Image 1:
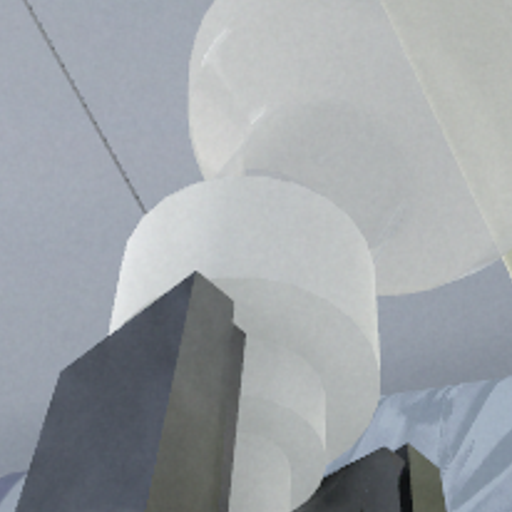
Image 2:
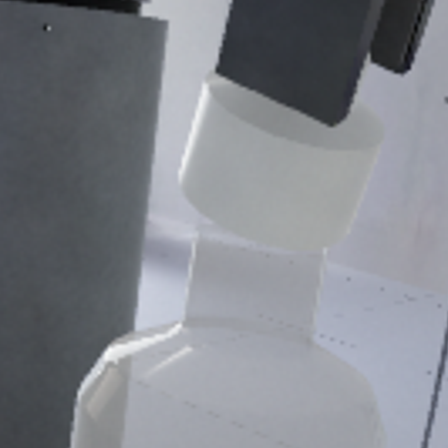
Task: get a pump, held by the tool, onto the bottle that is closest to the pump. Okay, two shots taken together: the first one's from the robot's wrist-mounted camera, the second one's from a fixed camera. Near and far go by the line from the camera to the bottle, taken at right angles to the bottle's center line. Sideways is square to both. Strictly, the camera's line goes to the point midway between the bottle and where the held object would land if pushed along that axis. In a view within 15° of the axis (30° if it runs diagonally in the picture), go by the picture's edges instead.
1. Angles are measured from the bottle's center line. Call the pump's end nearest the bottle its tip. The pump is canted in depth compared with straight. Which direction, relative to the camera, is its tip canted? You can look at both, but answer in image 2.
Away from the camera

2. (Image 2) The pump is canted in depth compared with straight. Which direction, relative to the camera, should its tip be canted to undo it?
Toward the camera

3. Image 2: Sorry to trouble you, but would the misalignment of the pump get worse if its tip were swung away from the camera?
Yes

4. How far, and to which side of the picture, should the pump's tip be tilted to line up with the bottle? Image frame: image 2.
7° to the right

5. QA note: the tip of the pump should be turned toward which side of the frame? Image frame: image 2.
Right

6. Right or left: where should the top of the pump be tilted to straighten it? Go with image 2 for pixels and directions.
left
